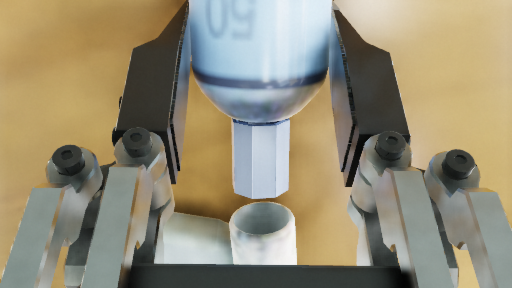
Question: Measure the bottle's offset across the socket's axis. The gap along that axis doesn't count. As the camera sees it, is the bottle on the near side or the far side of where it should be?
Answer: the near side

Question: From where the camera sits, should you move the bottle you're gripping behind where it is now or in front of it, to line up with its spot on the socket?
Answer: Behind

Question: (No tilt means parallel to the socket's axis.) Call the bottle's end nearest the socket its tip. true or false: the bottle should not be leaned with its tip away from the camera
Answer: false

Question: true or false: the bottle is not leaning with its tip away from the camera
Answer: true

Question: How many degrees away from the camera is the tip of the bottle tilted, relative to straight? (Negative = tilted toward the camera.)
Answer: -6.8°

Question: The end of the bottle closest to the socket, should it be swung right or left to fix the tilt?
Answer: It should be swung right.

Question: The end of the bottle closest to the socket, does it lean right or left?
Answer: It leans left.
